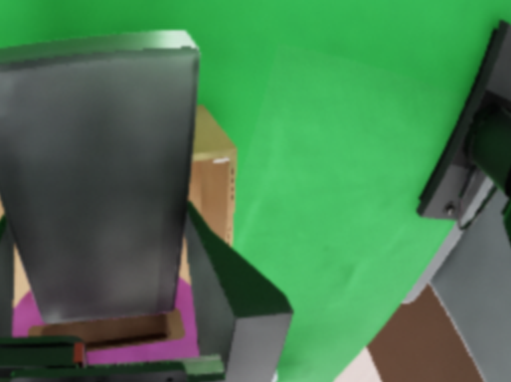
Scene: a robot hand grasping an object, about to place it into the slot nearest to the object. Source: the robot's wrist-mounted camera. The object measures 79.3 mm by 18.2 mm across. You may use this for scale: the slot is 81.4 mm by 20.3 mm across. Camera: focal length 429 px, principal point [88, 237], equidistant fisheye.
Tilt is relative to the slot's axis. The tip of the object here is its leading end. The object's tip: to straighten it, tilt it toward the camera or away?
Toward, by 7°.

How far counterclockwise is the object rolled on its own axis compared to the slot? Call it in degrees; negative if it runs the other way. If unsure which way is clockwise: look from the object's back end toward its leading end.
-1

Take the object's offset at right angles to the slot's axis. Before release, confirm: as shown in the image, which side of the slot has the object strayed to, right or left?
Right
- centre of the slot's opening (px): [104, 333]
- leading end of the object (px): [107, 307]
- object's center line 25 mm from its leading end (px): [105, 284]
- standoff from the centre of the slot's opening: 18 mm
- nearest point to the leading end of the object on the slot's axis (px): [100, 315]
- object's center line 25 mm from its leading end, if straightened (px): [102, 280]
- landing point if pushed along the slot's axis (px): [110, 325]
